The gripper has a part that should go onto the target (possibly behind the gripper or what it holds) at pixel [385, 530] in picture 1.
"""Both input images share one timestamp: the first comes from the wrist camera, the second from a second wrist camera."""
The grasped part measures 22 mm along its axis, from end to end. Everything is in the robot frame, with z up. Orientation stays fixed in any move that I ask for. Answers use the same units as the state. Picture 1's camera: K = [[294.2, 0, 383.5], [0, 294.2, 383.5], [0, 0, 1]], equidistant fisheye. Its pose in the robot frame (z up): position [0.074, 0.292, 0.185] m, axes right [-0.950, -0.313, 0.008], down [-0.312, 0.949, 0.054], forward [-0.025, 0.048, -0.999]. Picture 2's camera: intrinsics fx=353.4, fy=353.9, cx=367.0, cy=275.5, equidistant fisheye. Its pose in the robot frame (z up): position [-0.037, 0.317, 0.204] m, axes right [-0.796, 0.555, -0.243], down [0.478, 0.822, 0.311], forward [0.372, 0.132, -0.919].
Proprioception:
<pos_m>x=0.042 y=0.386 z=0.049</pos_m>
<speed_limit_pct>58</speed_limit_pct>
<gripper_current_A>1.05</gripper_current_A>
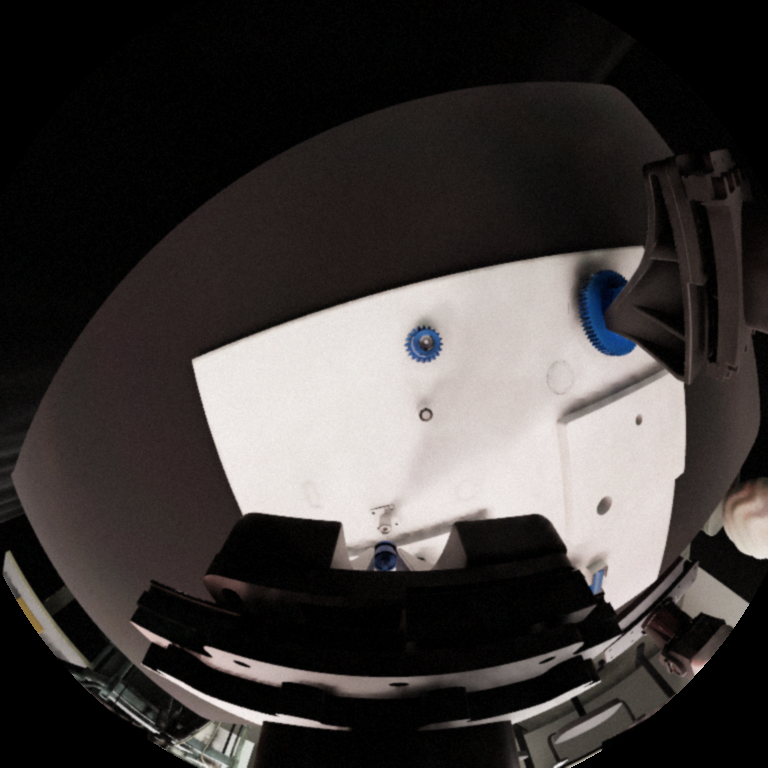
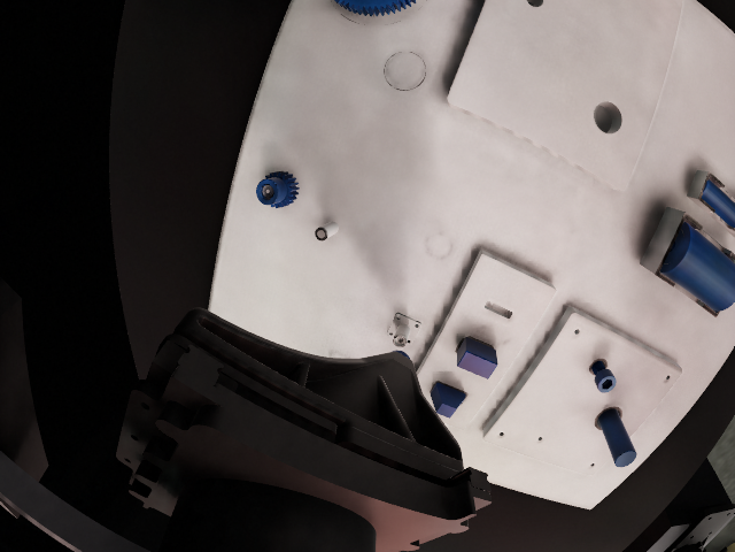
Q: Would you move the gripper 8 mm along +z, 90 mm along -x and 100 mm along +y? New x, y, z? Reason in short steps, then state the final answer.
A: Now at x=0.042 y=0.386 z=0.049
Move by x=-0.090 y=0.100 z=0.008
x: 0.042 - 0.090 = -0.048
y: 0.386 + 0.100 = 0.486
z: 0.049 + 0.008 = 0.057
Answer: x=-0.048 y=0.486 z=0.057
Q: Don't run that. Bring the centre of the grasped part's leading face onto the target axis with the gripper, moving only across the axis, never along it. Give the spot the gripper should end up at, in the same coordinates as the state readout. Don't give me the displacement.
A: x=0.043 y=0.382 z=0.049
